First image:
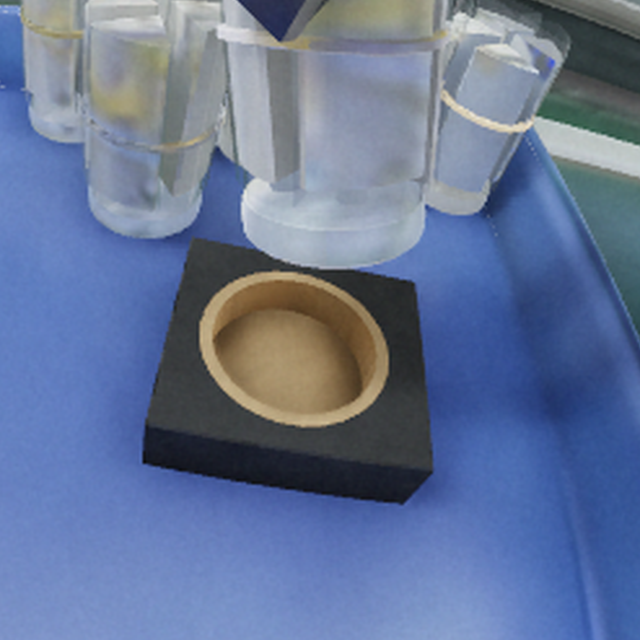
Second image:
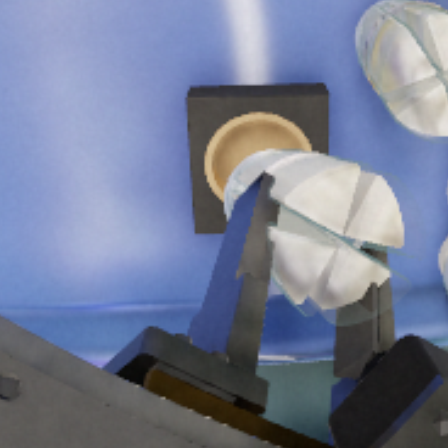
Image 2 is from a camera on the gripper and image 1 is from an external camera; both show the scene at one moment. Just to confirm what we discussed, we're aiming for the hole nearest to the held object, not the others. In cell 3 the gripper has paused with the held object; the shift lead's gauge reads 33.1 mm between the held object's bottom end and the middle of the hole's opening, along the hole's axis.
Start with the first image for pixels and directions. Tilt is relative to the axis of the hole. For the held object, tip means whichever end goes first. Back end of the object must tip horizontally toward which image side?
Right

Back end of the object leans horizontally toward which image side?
Left
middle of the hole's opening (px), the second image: (259, 165)
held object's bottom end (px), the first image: (333, 227)
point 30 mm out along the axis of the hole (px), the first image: (329, 251)
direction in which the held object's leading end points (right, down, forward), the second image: [-0.23, -0.08, 0.97]
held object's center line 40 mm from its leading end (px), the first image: (333, 29)
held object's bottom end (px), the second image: (270, 197)
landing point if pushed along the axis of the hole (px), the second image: (267, 164)
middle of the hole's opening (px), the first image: (296, 341)

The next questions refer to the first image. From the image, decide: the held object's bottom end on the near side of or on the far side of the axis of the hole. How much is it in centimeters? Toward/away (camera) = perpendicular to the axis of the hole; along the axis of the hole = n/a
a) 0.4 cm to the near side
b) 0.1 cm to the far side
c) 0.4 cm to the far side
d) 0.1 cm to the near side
c

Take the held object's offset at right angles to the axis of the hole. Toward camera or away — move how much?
4 mm toward the camera.
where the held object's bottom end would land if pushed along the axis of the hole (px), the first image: (296, 330)
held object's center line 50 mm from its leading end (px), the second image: (318, 226)

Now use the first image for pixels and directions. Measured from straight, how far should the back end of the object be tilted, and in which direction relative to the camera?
11°, toward the camera

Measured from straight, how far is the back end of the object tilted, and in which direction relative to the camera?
11°, away from the camera
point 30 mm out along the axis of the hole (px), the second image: (260, 194)

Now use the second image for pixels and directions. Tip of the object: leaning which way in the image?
Left
